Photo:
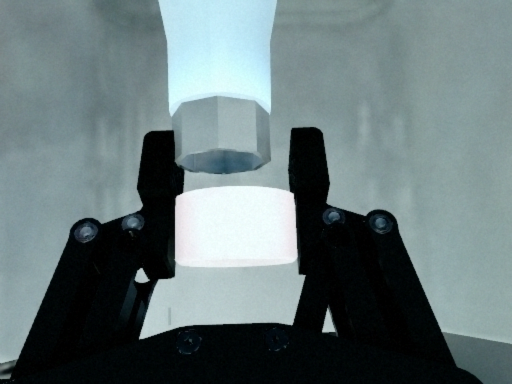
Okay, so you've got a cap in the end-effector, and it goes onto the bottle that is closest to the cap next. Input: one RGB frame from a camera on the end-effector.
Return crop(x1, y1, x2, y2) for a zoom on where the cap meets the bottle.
crop(100, 90, 310, 300)
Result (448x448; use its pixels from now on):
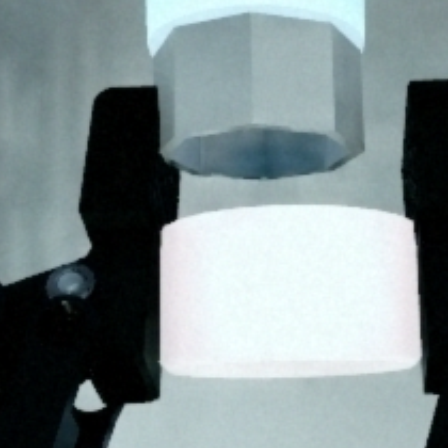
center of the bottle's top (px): (259, 154)
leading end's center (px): (289, 233)
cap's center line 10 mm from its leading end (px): (290, 317)
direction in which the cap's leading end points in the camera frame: [-0.03, -0.98, 0.21]
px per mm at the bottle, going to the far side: 2.3

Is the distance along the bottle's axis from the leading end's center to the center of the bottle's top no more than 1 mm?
no
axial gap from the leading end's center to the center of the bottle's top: 9 mm
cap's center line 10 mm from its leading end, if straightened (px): (291, 317)
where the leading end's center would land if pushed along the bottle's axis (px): (287, 158)

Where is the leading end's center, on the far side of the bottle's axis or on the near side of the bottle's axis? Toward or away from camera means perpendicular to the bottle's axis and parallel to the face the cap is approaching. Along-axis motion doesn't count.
far side

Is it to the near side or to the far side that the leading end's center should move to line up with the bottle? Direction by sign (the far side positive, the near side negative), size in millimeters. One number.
-2

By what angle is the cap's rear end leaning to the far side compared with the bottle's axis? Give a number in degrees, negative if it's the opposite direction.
0
